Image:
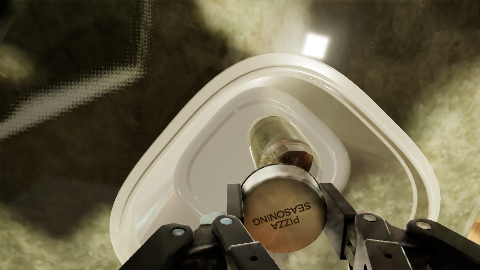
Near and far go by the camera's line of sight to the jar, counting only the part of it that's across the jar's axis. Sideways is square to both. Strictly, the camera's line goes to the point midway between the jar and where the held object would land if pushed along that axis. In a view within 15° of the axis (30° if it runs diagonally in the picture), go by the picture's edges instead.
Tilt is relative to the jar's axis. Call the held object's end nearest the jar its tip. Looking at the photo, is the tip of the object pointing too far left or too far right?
It's pointing too far right.
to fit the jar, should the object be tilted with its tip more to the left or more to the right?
left
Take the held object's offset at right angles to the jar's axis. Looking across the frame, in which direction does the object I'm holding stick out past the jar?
To the left.
